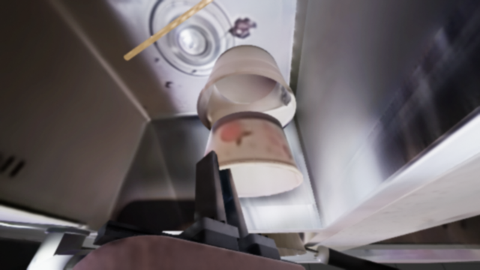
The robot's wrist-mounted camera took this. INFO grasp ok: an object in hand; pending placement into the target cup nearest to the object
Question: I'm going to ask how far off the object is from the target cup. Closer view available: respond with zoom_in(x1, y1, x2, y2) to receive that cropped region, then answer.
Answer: zoom_in(140, 40, 350, 250)
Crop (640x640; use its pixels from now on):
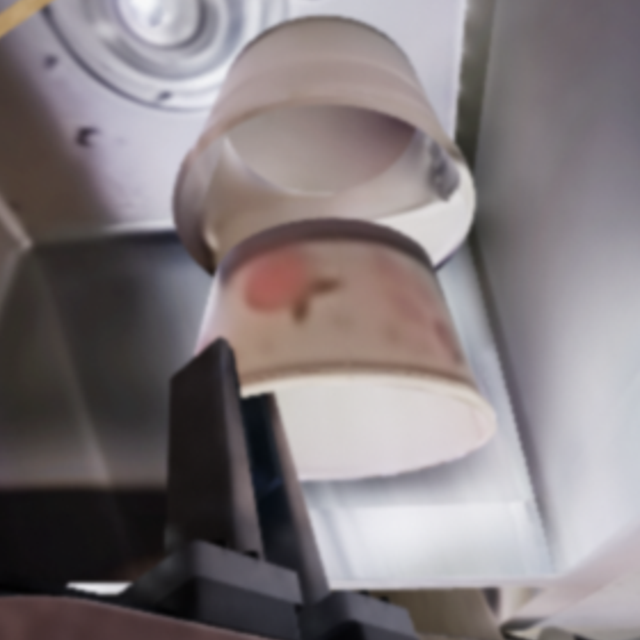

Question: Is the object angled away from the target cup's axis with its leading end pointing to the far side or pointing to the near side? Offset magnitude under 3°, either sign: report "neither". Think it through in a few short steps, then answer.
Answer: If it were straight, the object would be seen about 53° from end-on
It's seen about 58° from end-on
Its back end leans 58 - 53 = 5° to the far side, so its leading end points to the near side
Answer: Near side

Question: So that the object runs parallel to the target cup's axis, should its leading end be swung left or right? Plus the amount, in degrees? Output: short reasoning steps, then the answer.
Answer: Leading end at [324, 286]
50 mm back along its center line: [329, 400]
If it were straight, that would be at [326, 396]
The difference has a component of 3.2 px right
At about 2.71 px/mm, that's 3.2 / 2.71 = 1.2 mm
Its back end leans asin(1.2 / 50) = 1° that way, so its leading end points left
Answer: Right, 1°

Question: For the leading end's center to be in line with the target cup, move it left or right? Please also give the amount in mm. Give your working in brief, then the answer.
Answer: Leading end at [324, 286], target cup at [322, 225]
Gap along the axis ≈ 27.8 mm
Pushed straight in, it lands at [323, 237]
Its miss has a component of 0.8 px right
Scale that way ≈ 2.25 px/mm
Offset = 0.8 / 2.25 = 0.4 mm
Answer: Left, 0.4 mm

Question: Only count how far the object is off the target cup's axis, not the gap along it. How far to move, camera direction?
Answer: 7.9 mm toward the camera.

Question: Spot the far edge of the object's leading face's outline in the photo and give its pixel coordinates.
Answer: [324, 336]

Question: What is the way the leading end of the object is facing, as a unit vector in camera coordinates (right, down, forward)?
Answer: [-0.02, -0.85, 0.53]

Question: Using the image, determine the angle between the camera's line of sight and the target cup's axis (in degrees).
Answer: 47°

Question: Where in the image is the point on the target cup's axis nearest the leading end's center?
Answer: [323, 275]
